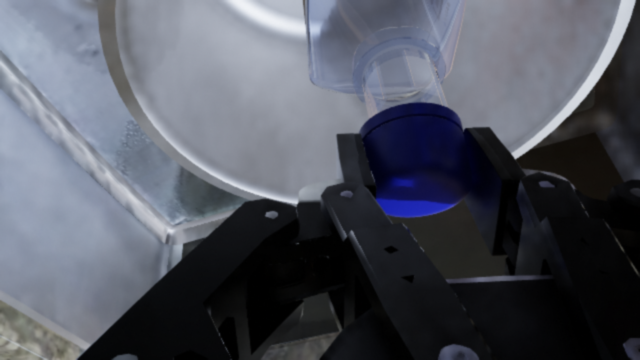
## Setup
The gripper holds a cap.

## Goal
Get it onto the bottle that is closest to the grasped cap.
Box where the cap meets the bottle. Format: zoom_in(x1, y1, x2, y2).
zoom_in(290, 40, 520, 270)
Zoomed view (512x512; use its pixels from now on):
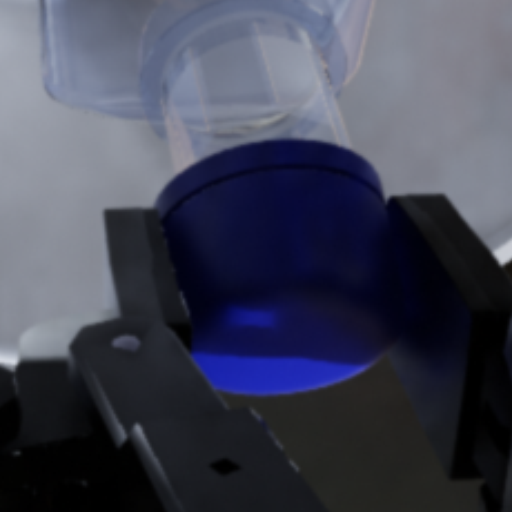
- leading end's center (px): (265, 209)
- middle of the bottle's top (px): (267, 173)
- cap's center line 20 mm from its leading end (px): (286, 337)
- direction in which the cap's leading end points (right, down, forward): [-0.06, -0.86, 0.50]
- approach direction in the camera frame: [-0.08, -0.76, 0.64]
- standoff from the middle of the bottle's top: 10 mm
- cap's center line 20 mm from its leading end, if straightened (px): (294, 321)

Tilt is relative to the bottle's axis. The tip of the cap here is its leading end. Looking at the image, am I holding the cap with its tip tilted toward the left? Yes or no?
No

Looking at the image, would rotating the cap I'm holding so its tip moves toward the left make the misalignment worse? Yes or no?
No

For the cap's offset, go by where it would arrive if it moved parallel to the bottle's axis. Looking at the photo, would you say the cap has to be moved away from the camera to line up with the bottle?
Yes

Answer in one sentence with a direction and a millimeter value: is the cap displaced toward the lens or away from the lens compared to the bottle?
It is displaced 3 mm toward the lens.

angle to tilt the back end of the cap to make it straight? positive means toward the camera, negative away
+9°

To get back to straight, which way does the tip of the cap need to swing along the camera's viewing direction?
Away from the camera
